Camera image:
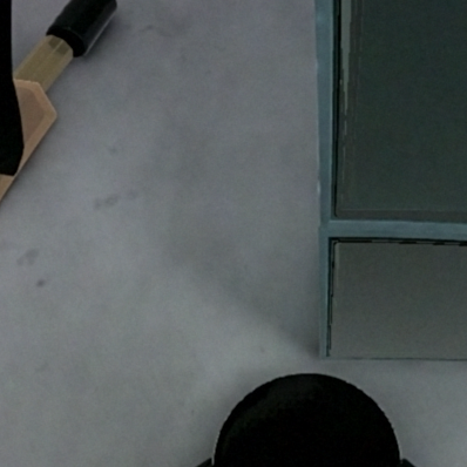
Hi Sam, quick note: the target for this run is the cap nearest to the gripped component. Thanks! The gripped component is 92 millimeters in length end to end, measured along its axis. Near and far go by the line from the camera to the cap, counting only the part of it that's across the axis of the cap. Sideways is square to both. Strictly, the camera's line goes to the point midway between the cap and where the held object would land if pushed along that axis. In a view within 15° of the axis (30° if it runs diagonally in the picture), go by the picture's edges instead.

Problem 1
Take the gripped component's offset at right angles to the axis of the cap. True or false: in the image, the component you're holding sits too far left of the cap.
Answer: True

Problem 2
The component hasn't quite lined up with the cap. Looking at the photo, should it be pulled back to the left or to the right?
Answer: It should be pulled back to the right.

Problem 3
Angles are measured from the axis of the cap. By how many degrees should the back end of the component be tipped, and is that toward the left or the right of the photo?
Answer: 5°, toward the right.
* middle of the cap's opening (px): (65, 42)
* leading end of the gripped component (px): (57, 47)
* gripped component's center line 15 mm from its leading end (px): (37, 71)
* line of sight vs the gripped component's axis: 61°
